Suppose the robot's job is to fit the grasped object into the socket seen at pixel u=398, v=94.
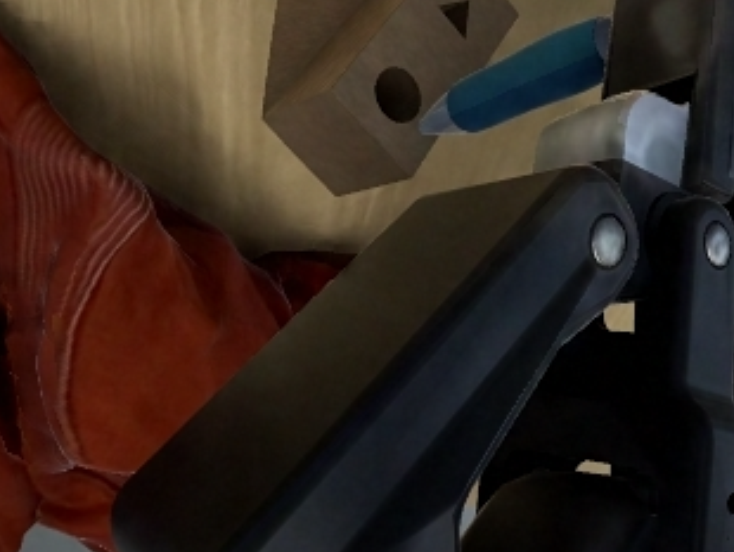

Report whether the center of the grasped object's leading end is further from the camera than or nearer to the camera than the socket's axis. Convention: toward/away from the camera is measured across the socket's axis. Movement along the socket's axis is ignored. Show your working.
Leading end at (420, 129), socket at (398, 94)
Gap along the axis ≈ 11.5 mm
Pushed straight in, it lands at (389, 138)
Its miss has a component of 23.0 px nearer to the camera
Scale that way ≈ 3.55 px/mm
Offset = 23.0 / 3.55 = 6.5 mm
So: Nearer
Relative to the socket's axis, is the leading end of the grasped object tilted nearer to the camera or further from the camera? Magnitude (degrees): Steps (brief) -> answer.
If it were straight, the grasped object would be seen about 38° from end-on
It's seen about 43° from end-on
Its tail end leans 43 - 38 = 5° further from the camera, so its leading end points nearer to the camera
So: 5° nearer
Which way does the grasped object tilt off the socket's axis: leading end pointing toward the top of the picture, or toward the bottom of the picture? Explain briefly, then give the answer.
Leading end at (420, 129)
50 mm back along its center line: (600, 48)
If it were straight, that would be at (594, 71)
The difference has a component of 19.3 px toward the top of the picture
At about 5.9 px/mm, that's 19.3 / 5.9 = 3.3 mm
Its tail end leans asin(3.3 / 50) = 4° that way, so its leading end points toward the bottom of the picture
So: Down
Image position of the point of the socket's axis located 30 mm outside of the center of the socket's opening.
(483, 62)
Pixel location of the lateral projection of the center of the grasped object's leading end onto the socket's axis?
(428, 83)
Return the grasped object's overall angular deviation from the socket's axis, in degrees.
6
